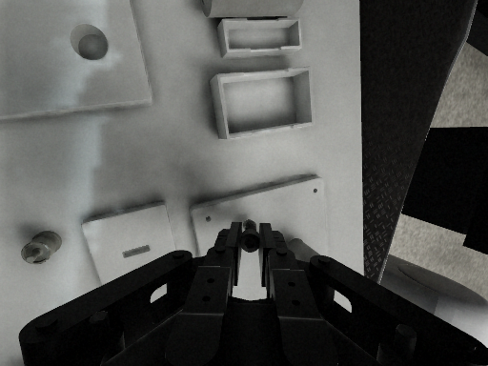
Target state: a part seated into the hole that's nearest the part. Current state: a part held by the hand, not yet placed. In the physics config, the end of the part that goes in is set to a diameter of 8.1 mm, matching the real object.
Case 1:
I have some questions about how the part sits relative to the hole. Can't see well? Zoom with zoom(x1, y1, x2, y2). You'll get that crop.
zoom(210, 160, 310, 260)
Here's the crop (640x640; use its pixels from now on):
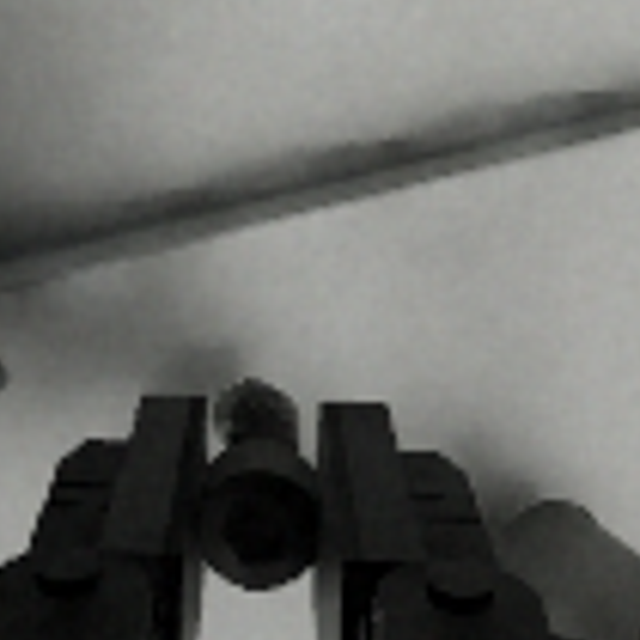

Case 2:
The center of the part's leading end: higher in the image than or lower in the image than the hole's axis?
higher

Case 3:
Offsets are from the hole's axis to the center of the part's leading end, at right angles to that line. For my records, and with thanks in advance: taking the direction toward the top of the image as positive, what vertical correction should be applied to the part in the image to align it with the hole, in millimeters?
-1.8 mm
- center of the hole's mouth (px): (248, 415)
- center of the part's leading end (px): (264, 421)
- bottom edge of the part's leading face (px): (264, 454)
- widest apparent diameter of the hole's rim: 75 px
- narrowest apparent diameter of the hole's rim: 65 px
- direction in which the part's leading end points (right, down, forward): [0.05, -0.20, 0.98]
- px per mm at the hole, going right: 7.9
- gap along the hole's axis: 6.4 mm
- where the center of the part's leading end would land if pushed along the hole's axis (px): (245, 401)
